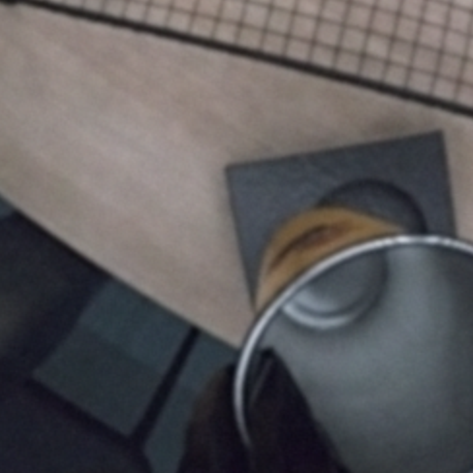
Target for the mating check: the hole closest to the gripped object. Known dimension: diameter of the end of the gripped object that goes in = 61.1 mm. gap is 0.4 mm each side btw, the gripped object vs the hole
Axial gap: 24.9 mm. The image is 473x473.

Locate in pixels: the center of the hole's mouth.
(366, 240)
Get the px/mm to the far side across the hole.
1.9
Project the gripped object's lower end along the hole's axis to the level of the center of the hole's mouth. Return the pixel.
(326, 256)
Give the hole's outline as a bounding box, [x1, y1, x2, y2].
[303, 179, 427, 299]
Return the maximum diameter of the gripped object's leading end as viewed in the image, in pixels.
129 px
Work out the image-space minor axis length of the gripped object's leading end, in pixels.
120 px
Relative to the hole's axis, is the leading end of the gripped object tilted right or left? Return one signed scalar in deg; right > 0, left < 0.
-8
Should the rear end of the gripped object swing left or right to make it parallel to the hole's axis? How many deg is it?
left, 8°
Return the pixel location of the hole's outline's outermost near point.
(353, 180)
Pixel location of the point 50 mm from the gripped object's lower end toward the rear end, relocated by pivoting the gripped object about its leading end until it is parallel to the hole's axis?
(331, 314)
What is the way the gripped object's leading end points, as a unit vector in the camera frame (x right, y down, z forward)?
[-0.17, -0.04, 0.98]
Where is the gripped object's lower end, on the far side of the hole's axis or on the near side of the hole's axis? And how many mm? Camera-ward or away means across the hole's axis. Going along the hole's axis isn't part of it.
far side, 3.7 mm
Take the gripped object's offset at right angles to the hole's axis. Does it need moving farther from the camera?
No.
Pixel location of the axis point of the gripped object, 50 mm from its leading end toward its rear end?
(351, 310)
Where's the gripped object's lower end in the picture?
(328, 272)
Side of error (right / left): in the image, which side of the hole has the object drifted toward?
Left
